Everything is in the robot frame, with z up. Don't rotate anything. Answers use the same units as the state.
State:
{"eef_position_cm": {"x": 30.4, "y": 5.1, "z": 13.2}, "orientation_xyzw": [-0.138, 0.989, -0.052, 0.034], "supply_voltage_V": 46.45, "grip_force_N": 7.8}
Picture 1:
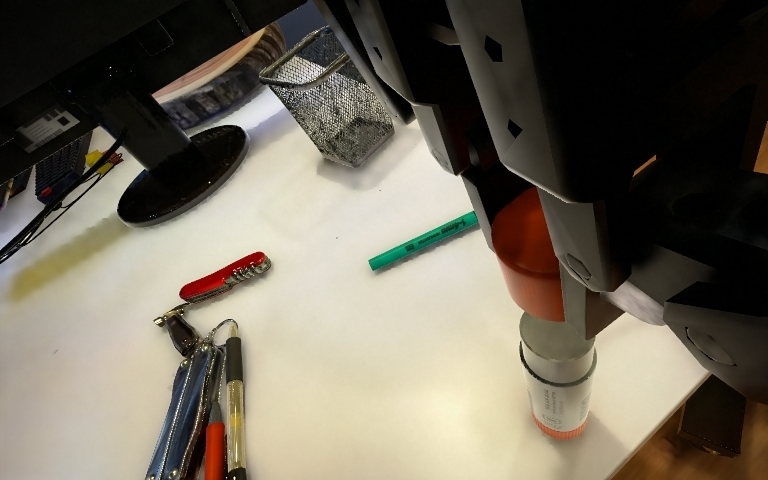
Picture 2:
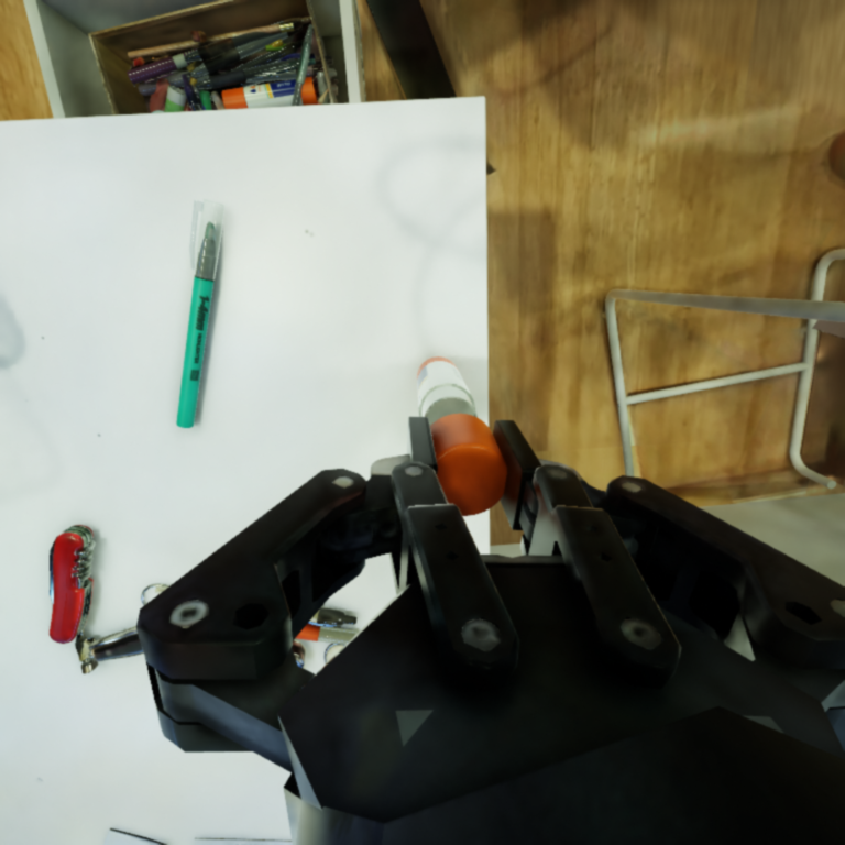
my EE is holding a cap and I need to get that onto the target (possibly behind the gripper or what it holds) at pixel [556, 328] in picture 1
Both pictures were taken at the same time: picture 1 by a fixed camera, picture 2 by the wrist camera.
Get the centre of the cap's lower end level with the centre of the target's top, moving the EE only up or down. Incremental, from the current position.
{"x": 0.0, "y": 0.0, "z": -3.2}
